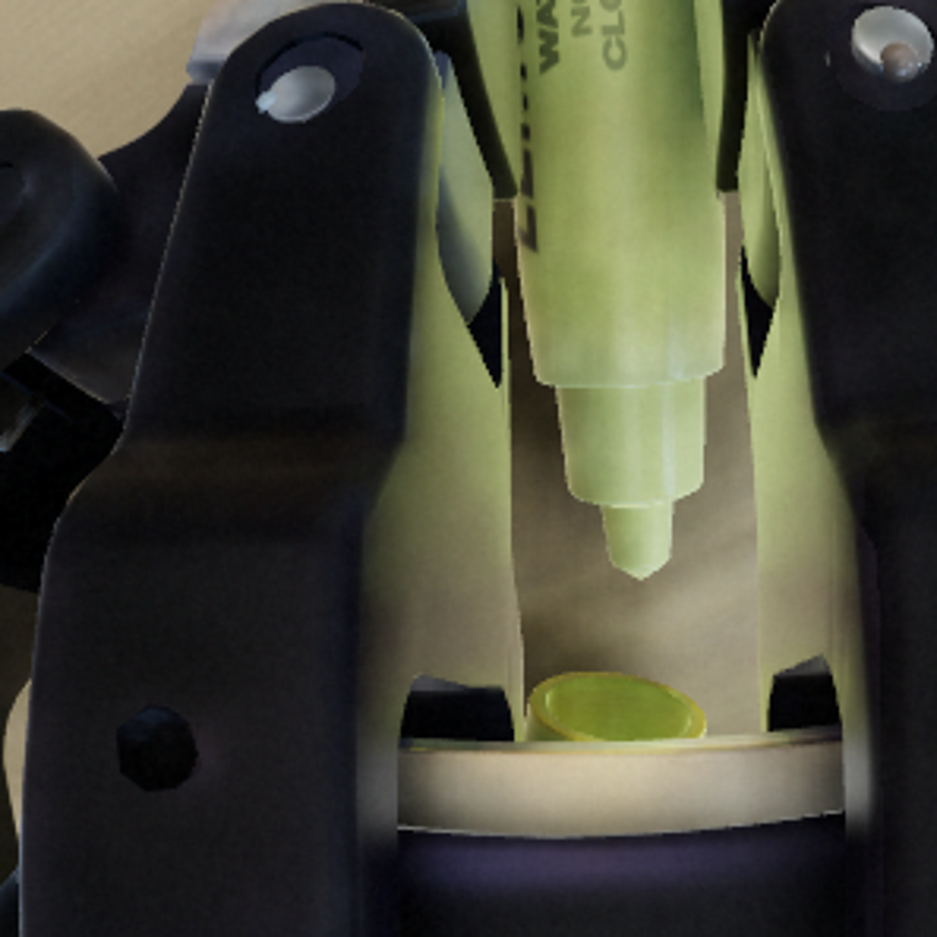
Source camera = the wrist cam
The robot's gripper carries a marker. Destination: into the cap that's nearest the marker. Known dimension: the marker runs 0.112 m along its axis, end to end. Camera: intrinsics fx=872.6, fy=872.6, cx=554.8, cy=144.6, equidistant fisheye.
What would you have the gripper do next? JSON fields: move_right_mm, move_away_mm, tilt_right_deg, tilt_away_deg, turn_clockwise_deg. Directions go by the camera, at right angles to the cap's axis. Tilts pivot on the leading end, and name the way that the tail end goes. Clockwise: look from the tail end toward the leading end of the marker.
{"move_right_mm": 0.2, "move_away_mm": -3.2, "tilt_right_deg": 12, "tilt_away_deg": 4, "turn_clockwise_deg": 0}
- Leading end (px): [640, 579]
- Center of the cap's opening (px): [618, 708]
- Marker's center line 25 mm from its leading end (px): [625, 304]

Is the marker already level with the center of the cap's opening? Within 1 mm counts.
No
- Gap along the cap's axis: 12 mm
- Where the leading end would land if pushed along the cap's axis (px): [619, 692]
